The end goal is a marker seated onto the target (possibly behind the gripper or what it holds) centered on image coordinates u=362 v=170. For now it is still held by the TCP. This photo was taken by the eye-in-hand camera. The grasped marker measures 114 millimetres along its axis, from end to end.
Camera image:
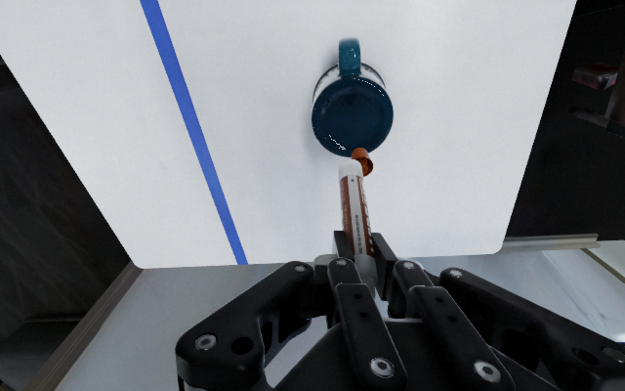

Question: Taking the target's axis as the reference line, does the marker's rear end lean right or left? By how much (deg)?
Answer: 0°

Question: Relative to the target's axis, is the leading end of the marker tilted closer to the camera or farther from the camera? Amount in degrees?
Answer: 13° closer

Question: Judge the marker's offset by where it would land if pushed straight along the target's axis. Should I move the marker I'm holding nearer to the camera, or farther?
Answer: I should move it farther.

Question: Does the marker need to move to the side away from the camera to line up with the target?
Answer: Yes

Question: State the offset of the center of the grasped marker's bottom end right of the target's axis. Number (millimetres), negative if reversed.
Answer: -9

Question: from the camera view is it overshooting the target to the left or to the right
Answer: to the left

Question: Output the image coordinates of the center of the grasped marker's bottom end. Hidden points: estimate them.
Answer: (349, 168)

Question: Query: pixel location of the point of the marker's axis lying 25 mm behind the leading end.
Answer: (352, 191)

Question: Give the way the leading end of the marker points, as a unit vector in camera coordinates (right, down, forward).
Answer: [0.02, -0.71, 0.70]

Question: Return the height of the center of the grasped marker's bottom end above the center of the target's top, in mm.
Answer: 10

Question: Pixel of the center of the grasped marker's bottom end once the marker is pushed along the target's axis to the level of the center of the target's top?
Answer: (349, 162)

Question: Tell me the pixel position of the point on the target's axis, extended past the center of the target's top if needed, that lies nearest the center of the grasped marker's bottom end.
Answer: (363, 176)
